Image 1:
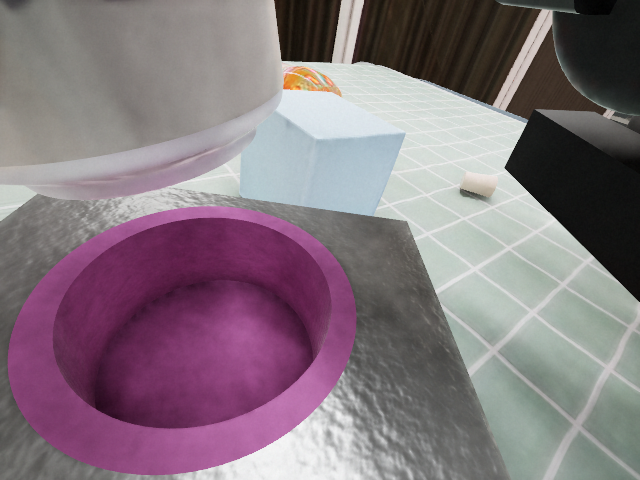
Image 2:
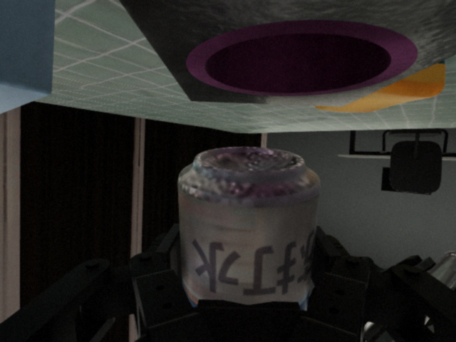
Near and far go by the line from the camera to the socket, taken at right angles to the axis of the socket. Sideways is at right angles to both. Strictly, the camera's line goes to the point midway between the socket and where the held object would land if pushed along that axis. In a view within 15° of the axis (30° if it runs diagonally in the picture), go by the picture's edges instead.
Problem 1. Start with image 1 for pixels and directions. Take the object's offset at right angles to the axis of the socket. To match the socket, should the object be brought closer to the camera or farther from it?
Closer
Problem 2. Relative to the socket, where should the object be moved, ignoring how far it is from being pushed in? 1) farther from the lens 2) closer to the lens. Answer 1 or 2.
2
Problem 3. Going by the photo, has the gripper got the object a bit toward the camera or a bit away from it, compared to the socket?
A bit away from the camera, 18.9 mm.
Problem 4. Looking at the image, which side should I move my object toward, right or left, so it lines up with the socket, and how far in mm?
Right, 9.1 mm
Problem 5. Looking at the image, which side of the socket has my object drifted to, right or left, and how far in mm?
Left, 9.1 mm
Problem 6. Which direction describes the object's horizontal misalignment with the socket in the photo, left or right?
Left
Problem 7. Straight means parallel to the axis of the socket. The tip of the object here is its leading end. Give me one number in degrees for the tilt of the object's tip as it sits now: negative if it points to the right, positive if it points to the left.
-13°
